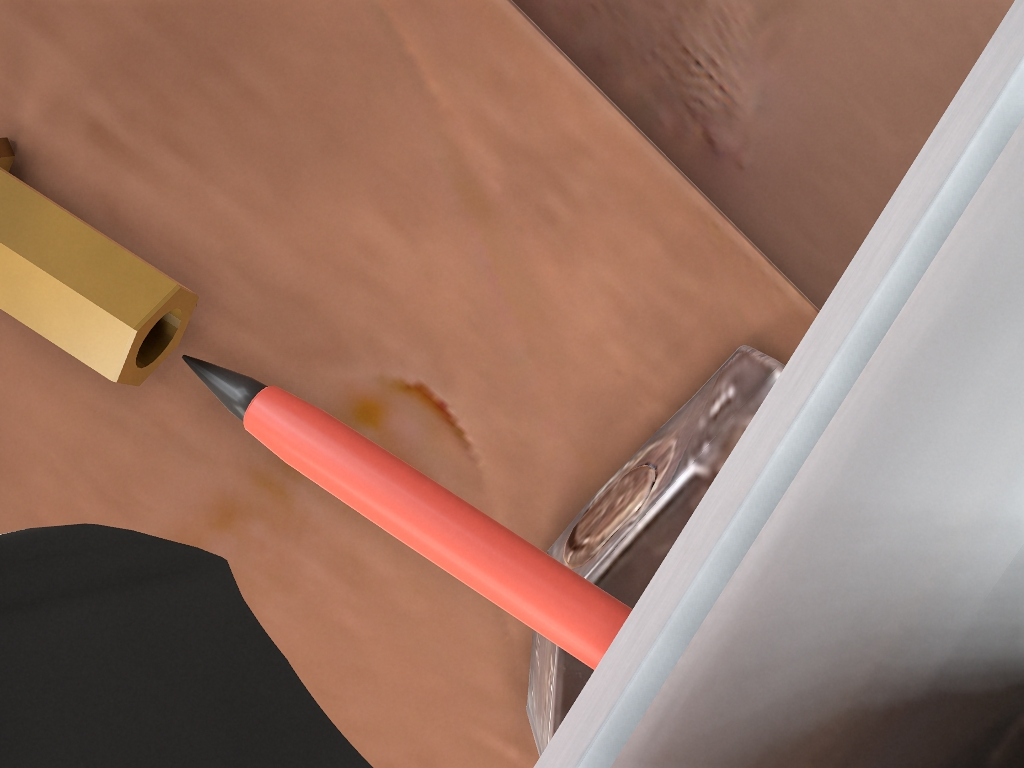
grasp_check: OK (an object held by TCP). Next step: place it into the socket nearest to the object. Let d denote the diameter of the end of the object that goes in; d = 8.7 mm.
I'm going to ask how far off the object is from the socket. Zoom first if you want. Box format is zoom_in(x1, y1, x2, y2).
zoom_in(40, 200, 370, 530)
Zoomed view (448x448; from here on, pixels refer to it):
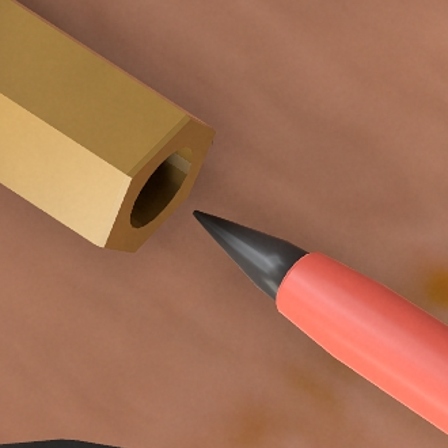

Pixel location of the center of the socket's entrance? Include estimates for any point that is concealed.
(161, 188)

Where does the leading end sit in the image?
(194, 212)

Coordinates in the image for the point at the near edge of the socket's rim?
(148, 179)

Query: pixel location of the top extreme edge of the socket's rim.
(190, 148)

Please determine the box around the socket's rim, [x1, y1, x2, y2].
[130, 147, 192, 228]

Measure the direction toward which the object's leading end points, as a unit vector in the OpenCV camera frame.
[-0.84, -0.52, 0.19]

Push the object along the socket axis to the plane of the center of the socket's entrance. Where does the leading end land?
(172, 198)

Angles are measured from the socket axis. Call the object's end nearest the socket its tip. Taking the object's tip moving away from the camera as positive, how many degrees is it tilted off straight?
10°

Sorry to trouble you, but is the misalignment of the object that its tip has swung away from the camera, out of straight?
Yes

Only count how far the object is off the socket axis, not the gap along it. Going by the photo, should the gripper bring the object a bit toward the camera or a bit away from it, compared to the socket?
A bit toward the camera, 4.7 mm.

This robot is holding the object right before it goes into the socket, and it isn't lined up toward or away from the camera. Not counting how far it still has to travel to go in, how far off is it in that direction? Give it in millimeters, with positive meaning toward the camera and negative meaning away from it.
-4.7 mm

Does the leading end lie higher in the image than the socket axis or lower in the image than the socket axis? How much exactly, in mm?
0.3 mm lower
